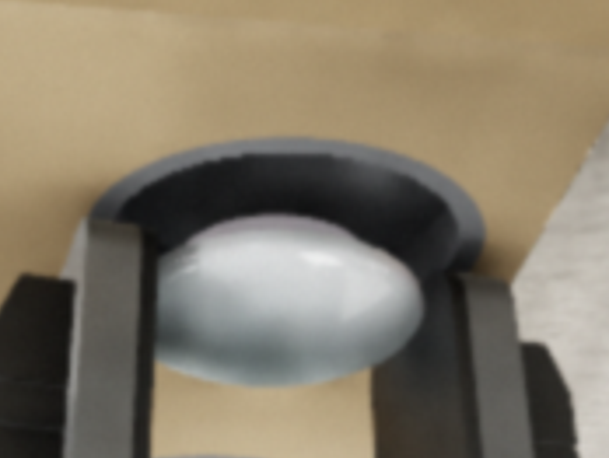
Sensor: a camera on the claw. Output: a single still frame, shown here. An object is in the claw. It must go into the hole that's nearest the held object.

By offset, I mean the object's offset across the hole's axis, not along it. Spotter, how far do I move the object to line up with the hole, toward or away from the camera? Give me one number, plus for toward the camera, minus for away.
+3 mm

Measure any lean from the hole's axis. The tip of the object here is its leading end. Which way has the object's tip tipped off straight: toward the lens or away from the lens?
Away from the lens, by 2°.

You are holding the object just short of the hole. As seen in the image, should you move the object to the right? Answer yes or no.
Yes

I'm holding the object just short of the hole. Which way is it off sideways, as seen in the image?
Left.

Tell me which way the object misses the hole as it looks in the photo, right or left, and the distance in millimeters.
Left, 1 millimeter
